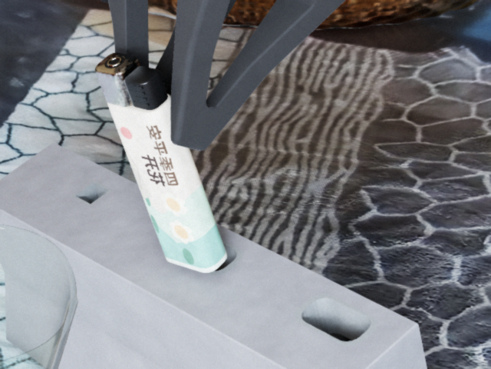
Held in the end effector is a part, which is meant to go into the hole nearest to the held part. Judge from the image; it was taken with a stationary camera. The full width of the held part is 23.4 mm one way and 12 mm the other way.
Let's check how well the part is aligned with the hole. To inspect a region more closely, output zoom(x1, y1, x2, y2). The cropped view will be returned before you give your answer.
zoom(60, 20, 360, 320)
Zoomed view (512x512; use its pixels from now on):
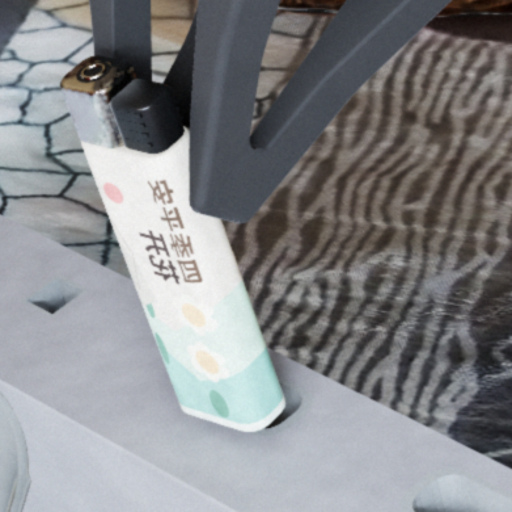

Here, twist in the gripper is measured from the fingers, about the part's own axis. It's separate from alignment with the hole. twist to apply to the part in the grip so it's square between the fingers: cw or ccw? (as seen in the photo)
cw

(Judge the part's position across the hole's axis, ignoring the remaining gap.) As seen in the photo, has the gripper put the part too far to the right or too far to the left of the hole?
It has put it too far to the left.

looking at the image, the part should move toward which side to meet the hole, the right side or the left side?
the right side

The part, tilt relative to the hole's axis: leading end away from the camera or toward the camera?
Toward

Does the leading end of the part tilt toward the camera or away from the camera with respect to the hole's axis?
Toward

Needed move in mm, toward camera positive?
-4.4 mm

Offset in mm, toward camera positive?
4.4 mm

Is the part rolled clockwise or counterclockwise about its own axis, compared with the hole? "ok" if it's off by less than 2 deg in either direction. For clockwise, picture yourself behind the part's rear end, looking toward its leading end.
Counterclockwise

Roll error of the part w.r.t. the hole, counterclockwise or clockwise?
Counterclockwise

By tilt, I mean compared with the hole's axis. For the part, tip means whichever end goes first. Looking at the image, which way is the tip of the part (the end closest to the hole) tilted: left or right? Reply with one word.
right

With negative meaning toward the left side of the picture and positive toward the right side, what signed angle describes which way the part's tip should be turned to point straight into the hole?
-3°

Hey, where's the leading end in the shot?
(234, 407)

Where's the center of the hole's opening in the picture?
(248, 395)

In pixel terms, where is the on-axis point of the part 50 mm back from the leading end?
(161, 208)

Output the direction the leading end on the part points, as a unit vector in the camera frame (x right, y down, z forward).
[0.26, 0.78, 0.56]

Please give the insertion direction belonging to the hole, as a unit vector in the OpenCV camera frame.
[0.21, 0.78, 0.59]

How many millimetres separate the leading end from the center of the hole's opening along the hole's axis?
1.8 mm

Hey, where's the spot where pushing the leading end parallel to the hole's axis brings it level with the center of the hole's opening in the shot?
(236, 413)

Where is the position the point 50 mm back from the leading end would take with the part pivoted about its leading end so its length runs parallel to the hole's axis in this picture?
(176, 209)
